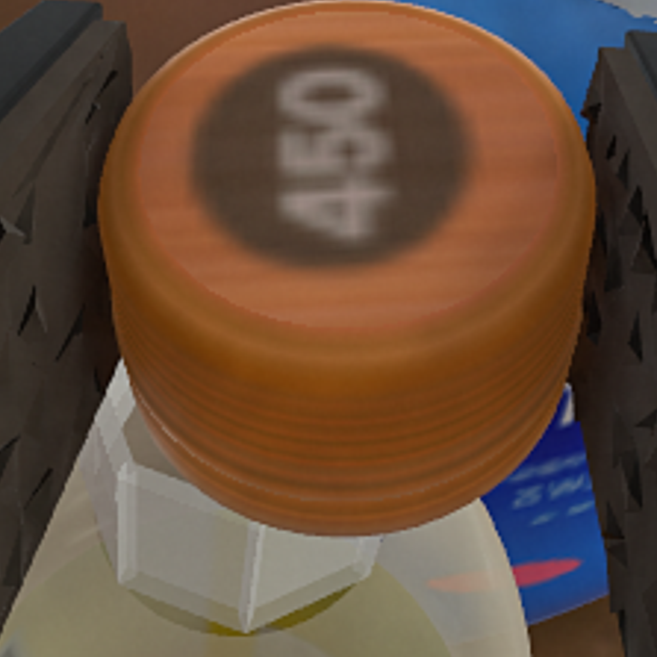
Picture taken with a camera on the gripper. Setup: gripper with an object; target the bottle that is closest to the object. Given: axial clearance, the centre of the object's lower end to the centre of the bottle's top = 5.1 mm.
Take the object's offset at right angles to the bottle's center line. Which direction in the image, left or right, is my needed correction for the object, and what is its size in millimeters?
Left, 6 mm
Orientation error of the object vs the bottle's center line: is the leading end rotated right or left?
Right
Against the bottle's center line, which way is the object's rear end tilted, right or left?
Left
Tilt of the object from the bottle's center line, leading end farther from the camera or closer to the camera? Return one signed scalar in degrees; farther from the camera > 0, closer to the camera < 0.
4
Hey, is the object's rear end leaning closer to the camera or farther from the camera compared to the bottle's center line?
Closer
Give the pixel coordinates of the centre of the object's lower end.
[351, 320]
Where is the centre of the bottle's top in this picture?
[260, 357]
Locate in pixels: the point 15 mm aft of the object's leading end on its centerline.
[350, 188]
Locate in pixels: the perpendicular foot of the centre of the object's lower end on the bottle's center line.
[264, 315]
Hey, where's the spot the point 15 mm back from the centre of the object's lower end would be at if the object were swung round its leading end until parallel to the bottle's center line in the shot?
[378, 177]
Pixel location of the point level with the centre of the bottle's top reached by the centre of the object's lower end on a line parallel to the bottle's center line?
[343, 361]
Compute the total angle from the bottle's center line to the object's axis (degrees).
8°
